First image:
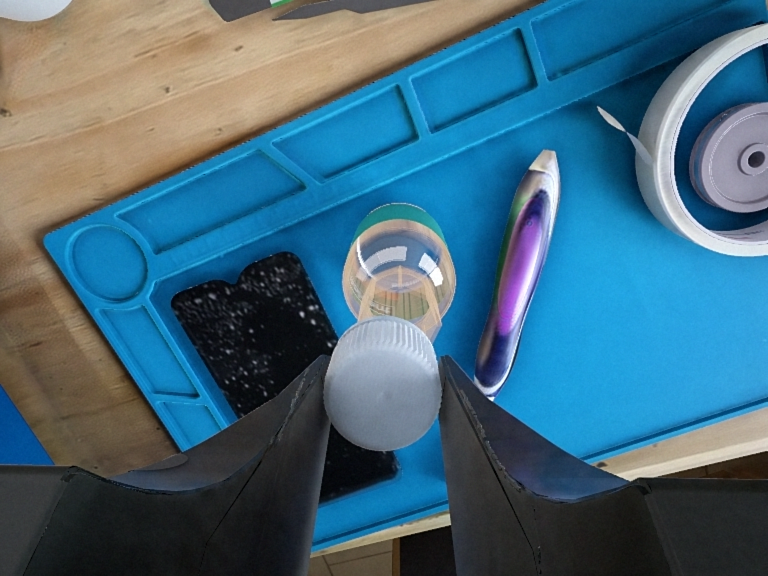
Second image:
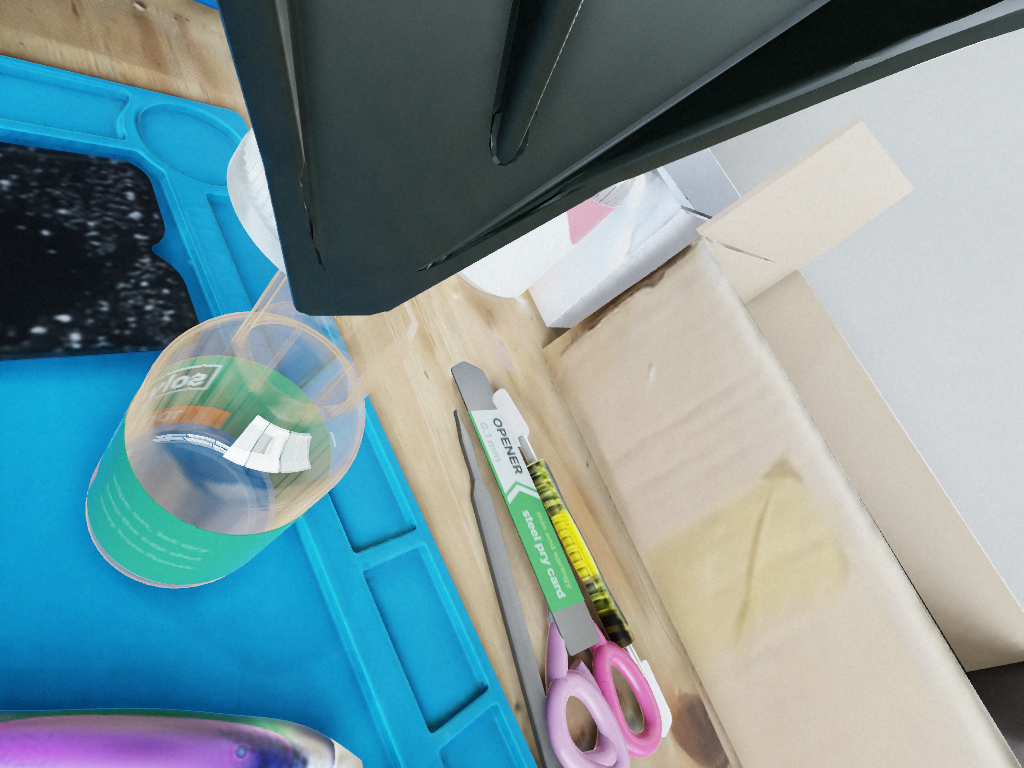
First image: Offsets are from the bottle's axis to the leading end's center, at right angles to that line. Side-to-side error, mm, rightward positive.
-4.4 mm
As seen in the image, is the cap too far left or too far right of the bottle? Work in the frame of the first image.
Too far left
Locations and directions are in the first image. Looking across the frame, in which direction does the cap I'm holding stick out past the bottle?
To the left.
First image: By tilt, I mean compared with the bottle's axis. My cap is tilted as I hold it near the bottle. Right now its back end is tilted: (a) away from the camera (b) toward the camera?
b
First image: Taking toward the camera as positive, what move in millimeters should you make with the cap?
9.3 mm
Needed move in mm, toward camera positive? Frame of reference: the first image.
9.3 mm
